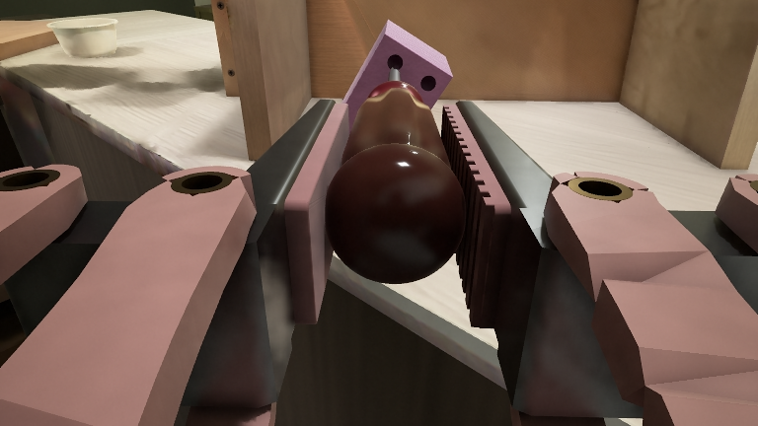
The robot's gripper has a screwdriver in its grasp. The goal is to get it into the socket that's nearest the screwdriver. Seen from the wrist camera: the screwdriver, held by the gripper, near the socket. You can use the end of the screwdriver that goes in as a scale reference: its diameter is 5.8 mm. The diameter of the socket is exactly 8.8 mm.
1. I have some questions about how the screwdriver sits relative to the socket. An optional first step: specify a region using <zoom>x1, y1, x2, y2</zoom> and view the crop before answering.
<zoom>340, 0, 440, 100</zoom>
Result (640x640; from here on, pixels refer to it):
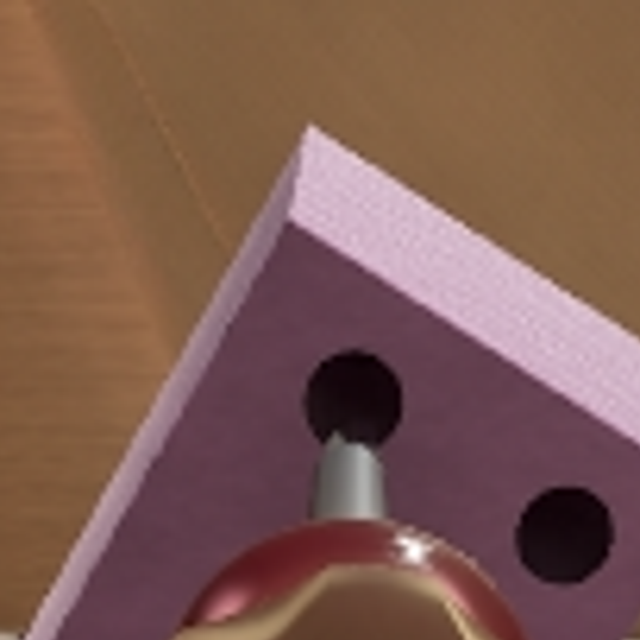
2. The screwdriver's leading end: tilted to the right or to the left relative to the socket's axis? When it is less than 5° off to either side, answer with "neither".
neither
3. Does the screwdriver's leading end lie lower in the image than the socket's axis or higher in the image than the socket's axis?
lower
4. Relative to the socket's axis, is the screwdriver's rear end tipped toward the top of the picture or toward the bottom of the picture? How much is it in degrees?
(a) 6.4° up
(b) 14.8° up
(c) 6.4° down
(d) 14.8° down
a
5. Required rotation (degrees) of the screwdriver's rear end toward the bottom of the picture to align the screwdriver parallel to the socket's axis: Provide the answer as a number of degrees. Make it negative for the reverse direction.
6.4
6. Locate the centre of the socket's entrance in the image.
[353, 403]
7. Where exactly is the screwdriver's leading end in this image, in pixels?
[348, 466]
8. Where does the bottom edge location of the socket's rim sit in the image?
[352, 455]
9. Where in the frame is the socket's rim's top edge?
[354, 350]
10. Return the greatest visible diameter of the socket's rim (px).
104
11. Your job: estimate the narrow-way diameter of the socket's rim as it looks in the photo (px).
99
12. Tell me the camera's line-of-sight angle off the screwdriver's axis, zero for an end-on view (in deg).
6.9
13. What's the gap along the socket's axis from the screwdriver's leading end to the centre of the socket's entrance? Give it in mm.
Hard to tell from nearly end-on: roughly 3 to 31 mm. A side view would settle it.
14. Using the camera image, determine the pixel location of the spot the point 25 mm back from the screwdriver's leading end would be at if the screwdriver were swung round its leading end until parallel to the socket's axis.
[342, 544]
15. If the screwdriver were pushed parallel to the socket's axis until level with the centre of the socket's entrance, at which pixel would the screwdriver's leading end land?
[351, 425]
